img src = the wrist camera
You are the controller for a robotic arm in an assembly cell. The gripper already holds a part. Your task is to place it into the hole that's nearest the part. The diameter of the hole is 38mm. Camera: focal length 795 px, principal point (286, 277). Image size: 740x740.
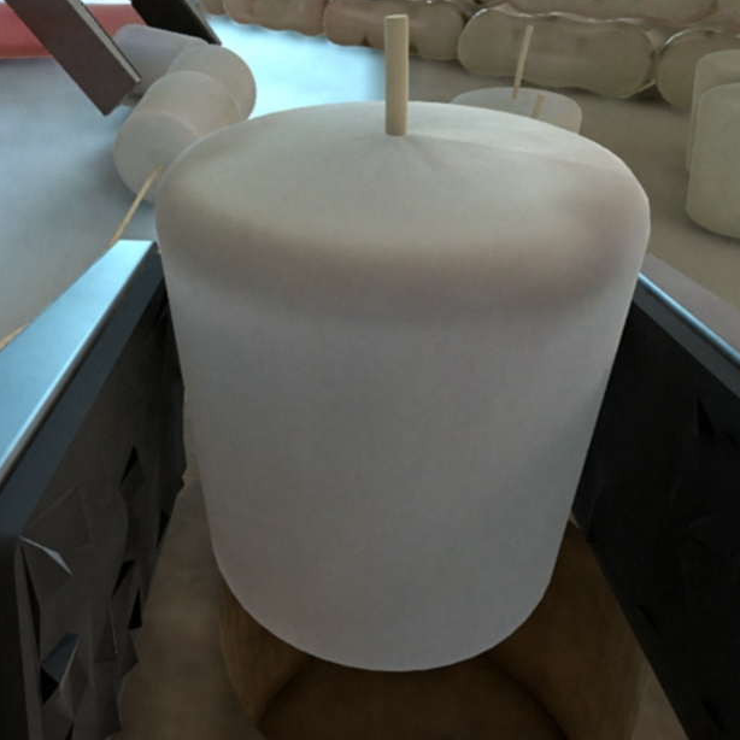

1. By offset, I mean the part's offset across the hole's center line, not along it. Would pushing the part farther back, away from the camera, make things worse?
Yes
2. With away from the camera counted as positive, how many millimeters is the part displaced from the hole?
7.8 mm
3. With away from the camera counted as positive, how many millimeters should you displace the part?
-7.8 mm
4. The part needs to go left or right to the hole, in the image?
Right
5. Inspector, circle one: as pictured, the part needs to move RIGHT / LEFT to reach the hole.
Right
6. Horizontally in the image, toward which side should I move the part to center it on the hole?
The right.
